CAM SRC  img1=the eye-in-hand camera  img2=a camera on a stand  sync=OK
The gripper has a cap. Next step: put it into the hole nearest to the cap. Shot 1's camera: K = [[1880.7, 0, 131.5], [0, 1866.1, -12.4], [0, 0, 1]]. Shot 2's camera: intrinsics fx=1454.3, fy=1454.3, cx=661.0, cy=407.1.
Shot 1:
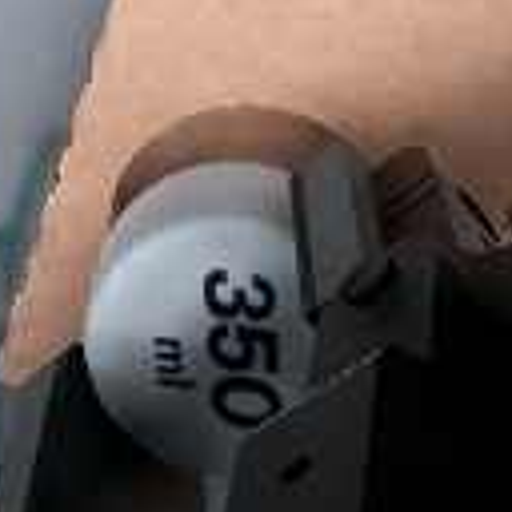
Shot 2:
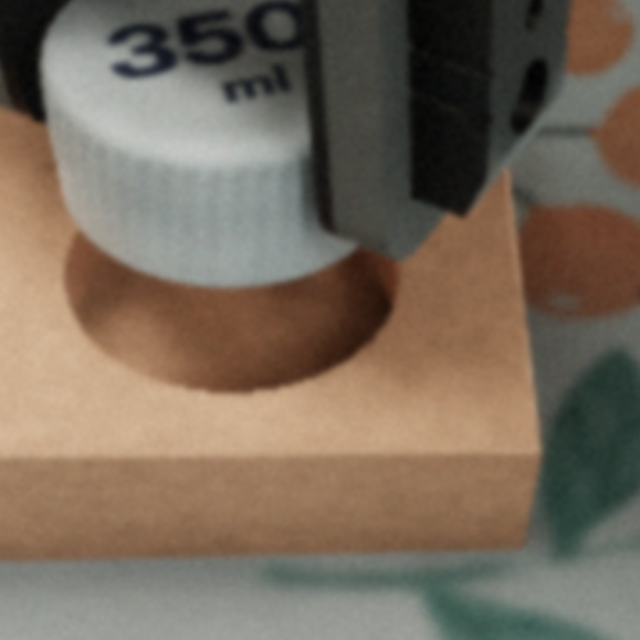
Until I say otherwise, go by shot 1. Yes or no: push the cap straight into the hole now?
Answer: Yes. It's lined up and straight, so guide it straight in.
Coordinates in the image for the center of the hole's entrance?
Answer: (250, 236)
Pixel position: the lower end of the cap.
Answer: (236, 288)
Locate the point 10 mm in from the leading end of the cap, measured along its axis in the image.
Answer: (231, 333)
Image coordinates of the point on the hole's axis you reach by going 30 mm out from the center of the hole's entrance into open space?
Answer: (229, 367)
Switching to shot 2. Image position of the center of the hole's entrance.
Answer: (236, 267)
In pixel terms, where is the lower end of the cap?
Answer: (232, 175)
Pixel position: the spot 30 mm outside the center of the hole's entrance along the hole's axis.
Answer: (220, 19)
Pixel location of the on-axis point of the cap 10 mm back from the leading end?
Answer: (226, 88)
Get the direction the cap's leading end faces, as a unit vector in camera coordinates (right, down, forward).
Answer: [-0.16, 0.64, 0.75]
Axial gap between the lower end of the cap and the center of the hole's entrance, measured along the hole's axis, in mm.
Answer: 12.9 mm
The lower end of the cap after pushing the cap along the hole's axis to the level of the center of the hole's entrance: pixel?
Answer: (238, 271)
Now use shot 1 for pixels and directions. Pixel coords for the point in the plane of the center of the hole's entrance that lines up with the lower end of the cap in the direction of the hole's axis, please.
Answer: (245, 236)
